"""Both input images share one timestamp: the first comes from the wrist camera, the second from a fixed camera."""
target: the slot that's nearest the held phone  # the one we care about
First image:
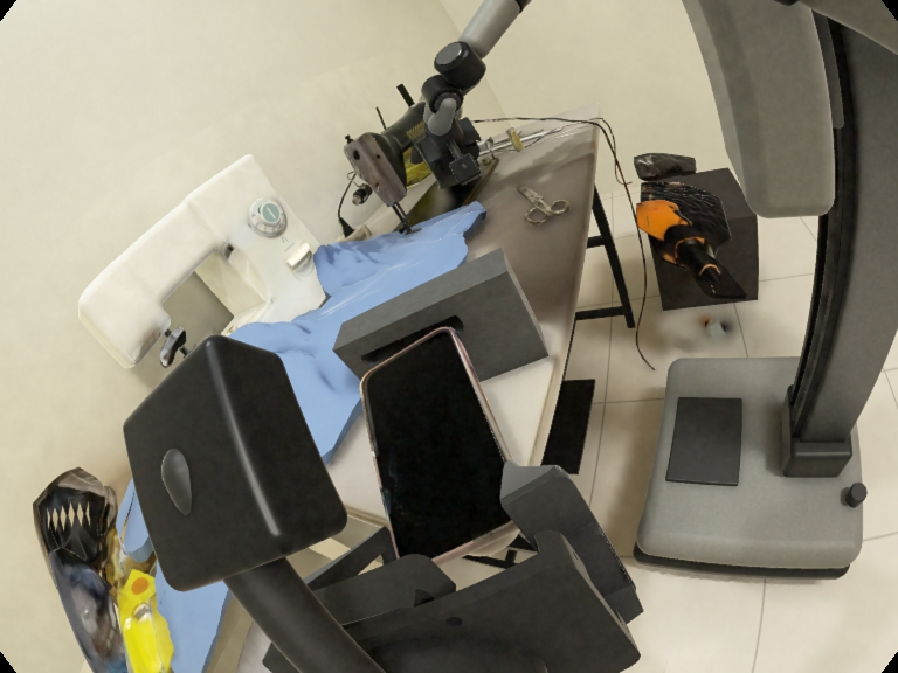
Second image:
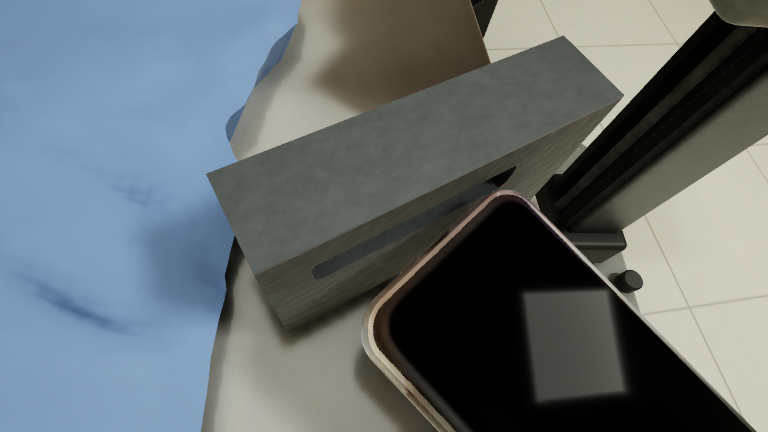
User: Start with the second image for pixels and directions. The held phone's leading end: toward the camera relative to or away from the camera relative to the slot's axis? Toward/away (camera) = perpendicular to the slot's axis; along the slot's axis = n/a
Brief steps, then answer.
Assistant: The second image: leading end at (430, 245), slot at (420, 220)
The first image: leading end at (405, 352), slot at (410, 343)
Let g be the gap along the axis, d the offset away from the second image's camera, and s the offset to the right in the second image
s ≈ -2.1 mm
In the second image it looks 8.9 mm out along the axis: 0.96 g + 0.28 d = 8.9
In the first image it looks -2.8 mm across the axis (right is positive): 0.87 d + 0.49 s = -2.8
Solving: g = 9.9 mm, d = -2.0 mm
Answer: toward
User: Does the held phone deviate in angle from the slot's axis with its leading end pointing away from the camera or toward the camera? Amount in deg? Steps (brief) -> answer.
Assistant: If it were straight, the held phone would be seen about 78° from end-on
It's seen about 90° from end-on
Its back end leans 90 - 78 = 12° away from the camera, so its leading end points toward the camera
Answer: toward, 12°
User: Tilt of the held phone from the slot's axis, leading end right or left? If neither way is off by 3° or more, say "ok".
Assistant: left
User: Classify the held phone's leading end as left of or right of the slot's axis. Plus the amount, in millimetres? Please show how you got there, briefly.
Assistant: Leading end at (430, 245), slot at (420, 220)
Gap along the axis ≈ 9.8 mm
Pushed straight in, it lands at (415, 222)
Its miss has a component of 5.9 px left
Scale that way ≈ 2.8 px/mm
Offset = 5.9 / 2.8 = 2.1 mm
Answer: left, 2.1 mm
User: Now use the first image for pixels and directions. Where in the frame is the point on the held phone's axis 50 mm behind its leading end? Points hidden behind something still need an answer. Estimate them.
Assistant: (419, 403)
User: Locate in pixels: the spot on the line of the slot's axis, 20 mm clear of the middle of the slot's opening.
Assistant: (408, 362)
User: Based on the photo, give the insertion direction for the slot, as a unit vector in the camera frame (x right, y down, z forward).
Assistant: [0.01, -0.62, 0.78]
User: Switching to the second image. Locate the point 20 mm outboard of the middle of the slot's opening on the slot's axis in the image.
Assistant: (452, 267)
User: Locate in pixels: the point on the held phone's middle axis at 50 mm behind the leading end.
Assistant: (535, 356)
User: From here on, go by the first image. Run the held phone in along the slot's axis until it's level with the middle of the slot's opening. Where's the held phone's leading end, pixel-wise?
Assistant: (406, 344)
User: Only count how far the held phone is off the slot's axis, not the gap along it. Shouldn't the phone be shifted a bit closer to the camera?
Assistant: Yes
